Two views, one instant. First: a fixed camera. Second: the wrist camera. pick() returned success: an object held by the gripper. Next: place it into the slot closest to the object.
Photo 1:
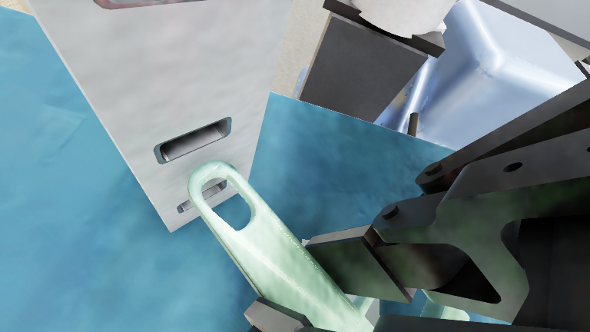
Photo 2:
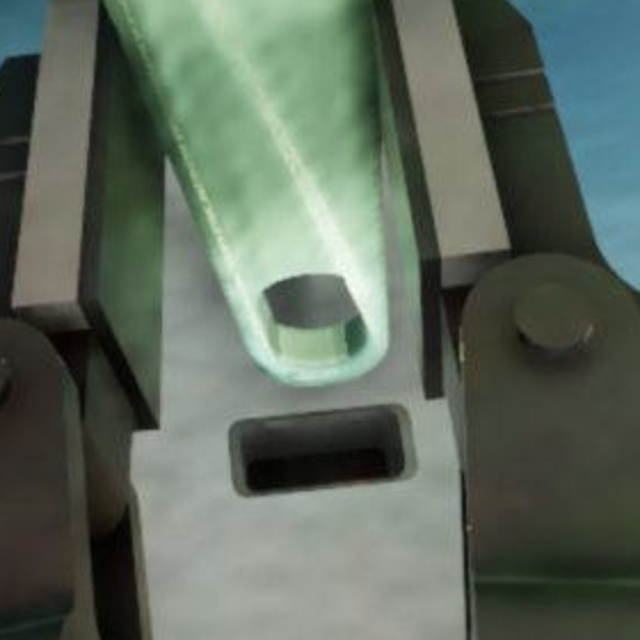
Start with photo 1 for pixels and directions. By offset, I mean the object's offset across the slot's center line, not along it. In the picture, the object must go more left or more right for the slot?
More right

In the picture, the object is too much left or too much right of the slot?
Too much left

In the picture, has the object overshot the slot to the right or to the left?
It has overshot to the left.

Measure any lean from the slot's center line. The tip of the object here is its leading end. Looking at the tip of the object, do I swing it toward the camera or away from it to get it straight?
Away

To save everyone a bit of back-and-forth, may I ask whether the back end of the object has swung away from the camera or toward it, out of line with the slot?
Away

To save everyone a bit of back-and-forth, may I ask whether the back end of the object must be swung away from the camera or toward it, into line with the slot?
Toward

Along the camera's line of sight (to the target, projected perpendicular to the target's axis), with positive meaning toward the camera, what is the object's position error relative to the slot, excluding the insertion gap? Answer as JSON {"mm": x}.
{"mm": -10.1}
